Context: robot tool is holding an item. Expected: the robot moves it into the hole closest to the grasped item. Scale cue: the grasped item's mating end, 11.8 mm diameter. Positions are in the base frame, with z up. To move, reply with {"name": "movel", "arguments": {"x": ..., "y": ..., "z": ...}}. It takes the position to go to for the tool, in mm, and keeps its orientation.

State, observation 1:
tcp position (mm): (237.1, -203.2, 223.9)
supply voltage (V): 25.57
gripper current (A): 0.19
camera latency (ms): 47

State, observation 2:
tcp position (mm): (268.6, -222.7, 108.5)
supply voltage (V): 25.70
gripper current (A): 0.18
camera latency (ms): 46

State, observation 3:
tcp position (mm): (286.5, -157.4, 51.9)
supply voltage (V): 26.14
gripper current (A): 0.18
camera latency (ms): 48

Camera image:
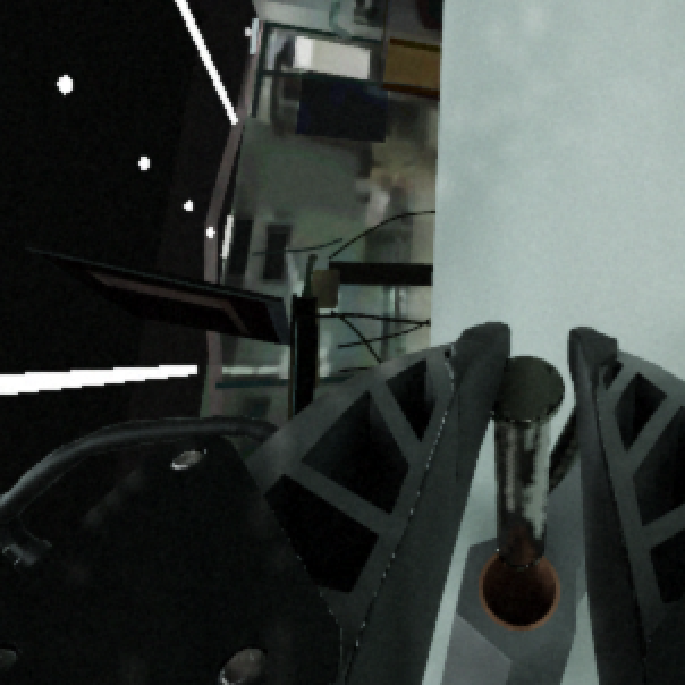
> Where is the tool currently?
(286.5, -157.4, 51.9)
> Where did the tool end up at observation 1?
(237.1, -203.2, 223.9)
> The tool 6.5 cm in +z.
{"name": "movel", "arguments": {"x": 286.5, "y": -157.4, "z": 116.9}}
